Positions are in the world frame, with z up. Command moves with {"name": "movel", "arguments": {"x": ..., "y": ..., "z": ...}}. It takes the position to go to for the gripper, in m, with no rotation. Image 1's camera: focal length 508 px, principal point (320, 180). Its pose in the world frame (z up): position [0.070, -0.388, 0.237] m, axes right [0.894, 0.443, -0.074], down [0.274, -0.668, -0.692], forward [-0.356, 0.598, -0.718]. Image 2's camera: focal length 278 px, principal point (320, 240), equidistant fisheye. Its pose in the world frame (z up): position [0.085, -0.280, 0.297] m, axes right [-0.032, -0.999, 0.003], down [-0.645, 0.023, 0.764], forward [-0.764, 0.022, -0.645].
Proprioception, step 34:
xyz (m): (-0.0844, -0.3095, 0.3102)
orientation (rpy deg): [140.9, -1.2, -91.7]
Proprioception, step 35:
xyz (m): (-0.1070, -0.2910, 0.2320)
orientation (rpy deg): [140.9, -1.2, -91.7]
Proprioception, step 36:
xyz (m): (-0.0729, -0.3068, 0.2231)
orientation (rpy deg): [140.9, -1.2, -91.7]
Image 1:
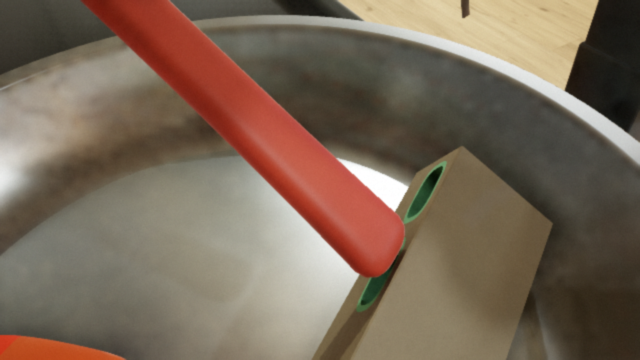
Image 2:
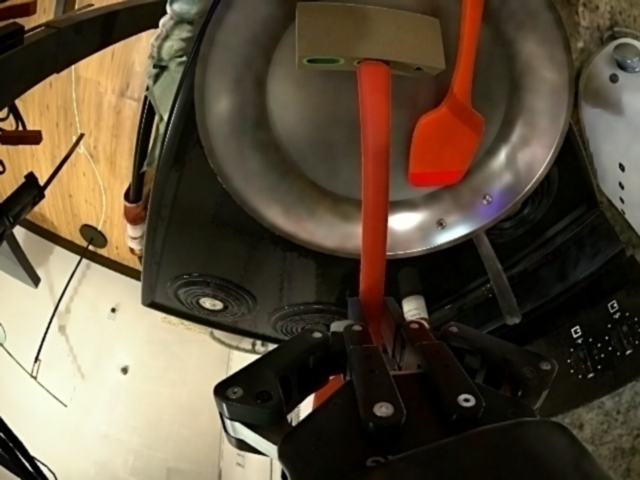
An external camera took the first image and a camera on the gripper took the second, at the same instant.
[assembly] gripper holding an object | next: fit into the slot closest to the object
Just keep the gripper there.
{"name": "movel", "arguments": {"x": -0.0729, "y": -0.3068, "z": 0.2231}}
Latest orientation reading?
[140.9, -1.2, -91.7]
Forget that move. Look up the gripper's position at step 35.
(-0.1070, -0.2910, 0.2320)
